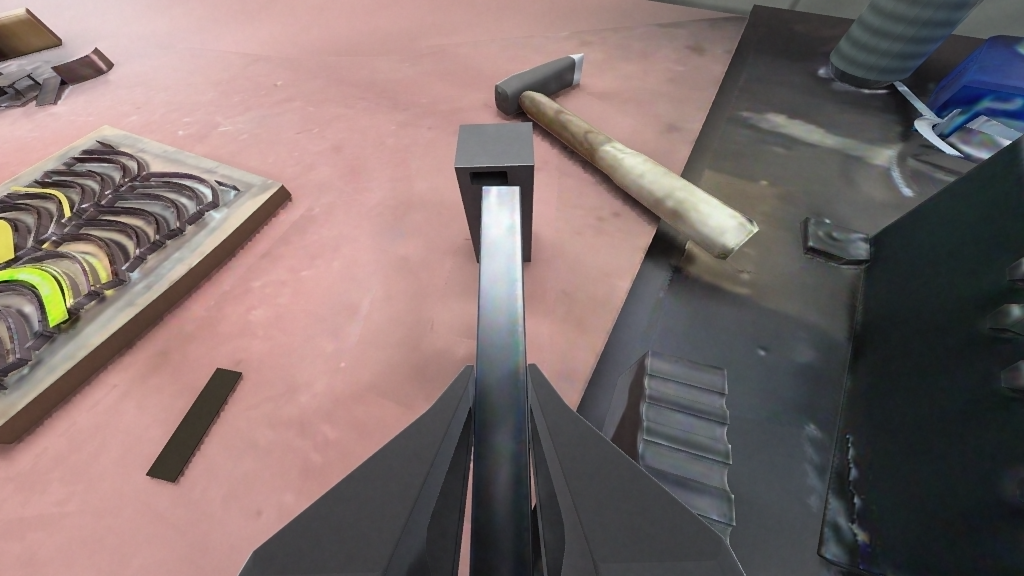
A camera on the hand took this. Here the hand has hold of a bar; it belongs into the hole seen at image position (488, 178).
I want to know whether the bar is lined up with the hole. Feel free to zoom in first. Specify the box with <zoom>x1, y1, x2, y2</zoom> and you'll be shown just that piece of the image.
<zoom>420, 110, 640, 330</zoom>
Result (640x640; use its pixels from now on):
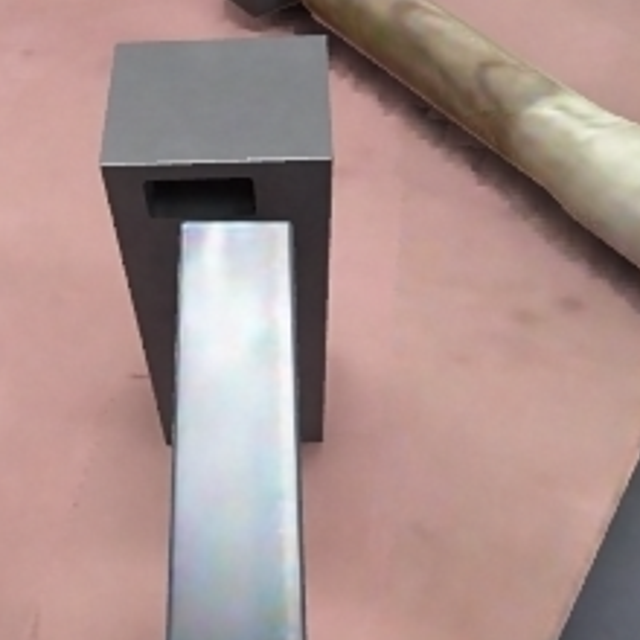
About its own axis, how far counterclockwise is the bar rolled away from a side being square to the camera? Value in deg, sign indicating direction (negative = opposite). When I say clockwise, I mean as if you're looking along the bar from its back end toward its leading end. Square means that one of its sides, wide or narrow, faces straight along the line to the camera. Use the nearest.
2
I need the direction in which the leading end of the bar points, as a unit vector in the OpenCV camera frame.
[-0.01, -0.91, 0.41]
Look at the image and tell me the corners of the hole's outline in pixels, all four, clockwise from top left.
(141, 180), (253, 177), (256, 215), (149, 219)
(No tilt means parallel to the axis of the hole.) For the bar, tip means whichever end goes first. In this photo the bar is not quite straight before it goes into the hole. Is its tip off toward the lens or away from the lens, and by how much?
Toward the lens, 6°
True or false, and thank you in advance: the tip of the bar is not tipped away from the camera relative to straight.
True
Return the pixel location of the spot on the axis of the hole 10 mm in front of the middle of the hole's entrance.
(198, 236)
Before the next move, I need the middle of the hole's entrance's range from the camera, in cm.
17.6 cm
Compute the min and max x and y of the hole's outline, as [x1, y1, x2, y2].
[141, 177, 256, 219]
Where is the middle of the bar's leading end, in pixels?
(237, 234)
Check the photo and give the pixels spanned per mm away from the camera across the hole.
4.3
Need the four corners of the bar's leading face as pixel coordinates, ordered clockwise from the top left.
(179, 218), (293, 217), (292, 249), (183, 250)
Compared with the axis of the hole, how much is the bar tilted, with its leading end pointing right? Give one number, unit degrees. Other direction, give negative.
-1
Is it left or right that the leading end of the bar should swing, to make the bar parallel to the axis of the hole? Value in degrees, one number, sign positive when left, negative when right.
-1
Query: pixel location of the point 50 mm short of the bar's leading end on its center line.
(237, 489)
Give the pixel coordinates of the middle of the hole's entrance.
(200, 198)
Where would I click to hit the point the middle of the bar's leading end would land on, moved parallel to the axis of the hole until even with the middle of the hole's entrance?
(238, 181)
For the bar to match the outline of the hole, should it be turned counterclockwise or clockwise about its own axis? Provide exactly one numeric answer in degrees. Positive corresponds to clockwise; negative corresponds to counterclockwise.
-2
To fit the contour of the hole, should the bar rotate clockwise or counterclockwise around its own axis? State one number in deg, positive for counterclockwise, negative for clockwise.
2
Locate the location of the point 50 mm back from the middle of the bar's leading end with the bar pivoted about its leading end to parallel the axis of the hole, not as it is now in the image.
(232, 473)
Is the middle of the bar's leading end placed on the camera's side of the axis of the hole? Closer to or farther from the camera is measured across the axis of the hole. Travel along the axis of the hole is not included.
yes
